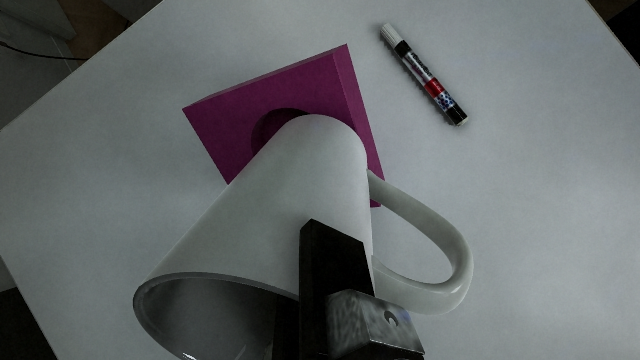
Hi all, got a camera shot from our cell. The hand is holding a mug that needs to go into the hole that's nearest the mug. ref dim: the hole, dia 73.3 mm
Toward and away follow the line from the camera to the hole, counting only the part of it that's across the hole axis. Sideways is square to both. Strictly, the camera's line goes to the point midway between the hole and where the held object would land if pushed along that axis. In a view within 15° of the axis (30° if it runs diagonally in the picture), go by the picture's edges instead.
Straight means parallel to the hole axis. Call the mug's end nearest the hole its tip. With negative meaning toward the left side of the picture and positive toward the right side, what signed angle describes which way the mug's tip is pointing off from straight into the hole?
-6°
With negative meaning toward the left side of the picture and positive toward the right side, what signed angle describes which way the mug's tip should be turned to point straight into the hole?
+6°
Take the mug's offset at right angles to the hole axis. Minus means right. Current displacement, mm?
-16.9 mm
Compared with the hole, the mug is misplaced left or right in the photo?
Right
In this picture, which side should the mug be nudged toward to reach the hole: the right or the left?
It should be nudged toward the left.
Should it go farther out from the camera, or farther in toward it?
Farther out from the camera, 12.7 mm.
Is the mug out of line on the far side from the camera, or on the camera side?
On the camera side, 12.7 mm.
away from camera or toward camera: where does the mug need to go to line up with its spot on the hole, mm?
away from camera, 12.7 mm
